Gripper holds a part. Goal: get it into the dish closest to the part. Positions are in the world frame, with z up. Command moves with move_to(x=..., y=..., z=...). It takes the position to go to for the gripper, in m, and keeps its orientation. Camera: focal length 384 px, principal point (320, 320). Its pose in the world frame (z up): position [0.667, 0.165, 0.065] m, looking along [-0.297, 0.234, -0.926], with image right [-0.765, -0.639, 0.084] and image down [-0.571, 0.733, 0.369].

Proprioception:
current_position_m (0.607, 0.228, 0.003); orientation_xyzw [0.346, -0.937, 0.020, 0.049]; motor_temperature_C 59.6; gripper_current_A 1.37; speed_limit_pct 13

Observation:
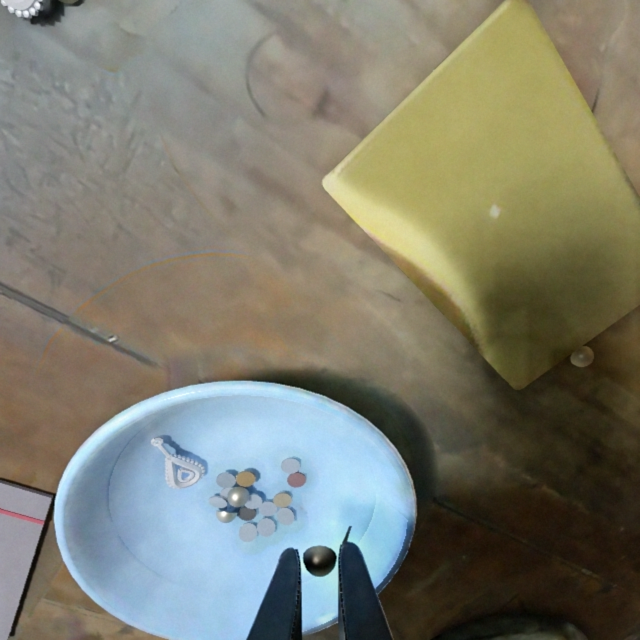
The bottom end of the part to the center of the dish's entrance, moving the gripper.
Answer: move_to(x=0.619, y=0.243, z=-0.006)
